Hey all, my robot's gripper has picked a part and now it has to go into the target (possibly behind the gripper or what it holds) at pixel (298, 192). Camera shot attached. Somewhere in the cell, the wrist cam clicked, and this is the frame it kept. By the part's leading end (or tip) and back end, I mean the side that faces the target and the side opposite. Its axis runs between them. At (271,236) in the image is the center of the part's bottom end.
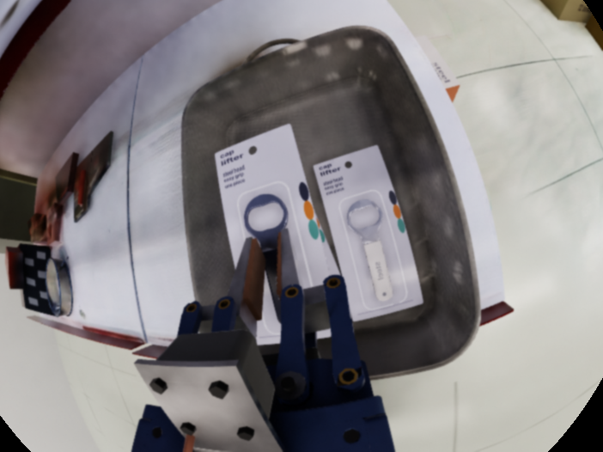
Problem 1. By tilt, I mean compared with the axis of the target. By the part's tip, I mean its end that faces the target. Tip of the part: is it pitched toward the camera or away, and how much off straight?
Away, 3°

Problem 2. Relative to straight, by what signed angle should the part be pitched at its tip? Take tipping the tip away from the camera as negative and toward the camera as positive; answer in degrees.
+3°

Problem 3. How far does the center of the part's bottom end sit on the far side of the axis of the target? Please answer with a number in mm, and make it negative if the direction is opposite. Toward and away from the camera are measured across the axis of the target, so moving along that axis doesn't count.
+4.6

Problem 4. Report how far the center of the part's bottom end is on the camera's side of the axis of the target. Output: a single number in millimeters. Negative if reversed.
-4.6

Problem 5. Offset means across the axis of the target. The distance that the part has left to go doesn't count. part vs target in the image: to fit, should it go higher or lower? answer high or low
high
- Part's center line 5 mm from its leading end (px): (268,236)
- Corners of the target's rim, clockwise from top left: (184,97), (375,21), (477,351), (214,373)
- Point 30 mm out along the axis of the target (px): (283,183)
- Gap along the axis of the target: 13.0 mm
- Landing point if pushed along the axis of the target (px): (278,236)
